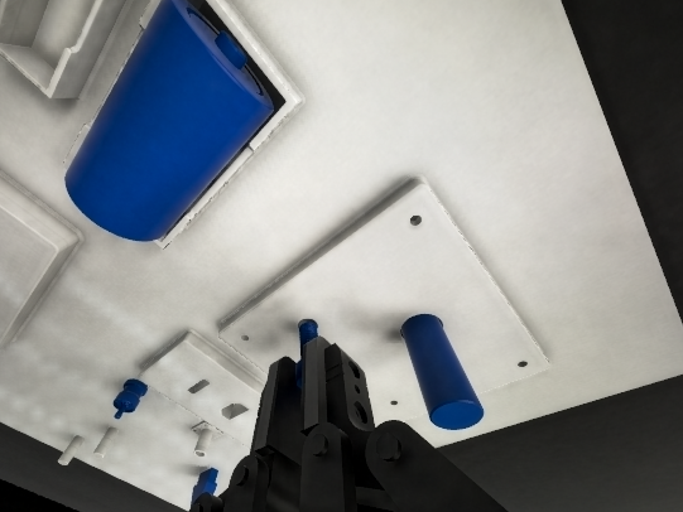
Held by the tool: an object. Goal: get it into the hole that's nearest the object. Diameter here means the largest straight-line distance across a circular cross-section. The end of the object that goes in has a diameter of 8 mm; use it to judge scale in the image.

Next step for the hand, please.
Tilt the object's rear end 7 deg left and 6 deg toward the camera, pivoting on its leading end. Then push it straight in.
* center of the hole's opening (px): [307, 326]
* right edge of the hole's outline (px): [317, 327]
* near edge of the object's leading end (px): [308, 321]
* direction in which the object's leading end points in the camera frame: [-0.01, -0.64, 0.77]
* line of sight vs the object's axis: 48 deg

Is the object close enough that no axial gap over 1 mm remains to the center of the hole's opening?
yes
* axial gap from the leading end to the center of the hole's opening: 0.0009 m
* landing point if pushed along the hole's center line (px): [308, 326]
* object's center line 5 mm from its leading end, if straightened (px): [307, 335]
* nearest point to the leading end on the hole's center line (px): [307, 327]
